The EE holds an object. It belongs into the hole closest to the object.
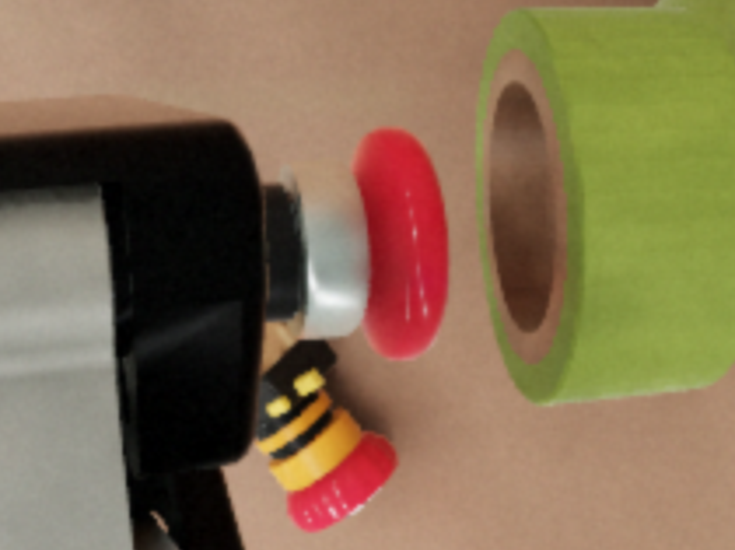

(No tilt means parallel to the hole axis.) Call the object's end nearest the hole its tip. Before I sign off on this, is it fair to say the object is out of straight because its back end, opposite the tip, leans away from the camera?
No

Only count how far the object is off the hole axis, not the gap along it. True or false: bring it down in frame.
False

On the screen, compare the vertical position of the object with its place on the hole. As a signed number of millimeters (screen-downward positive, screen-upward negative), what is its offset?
+4.9 mm

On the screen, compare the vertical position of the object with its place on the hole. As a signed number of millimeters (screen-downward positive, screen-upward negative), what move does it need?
-4.9 mm
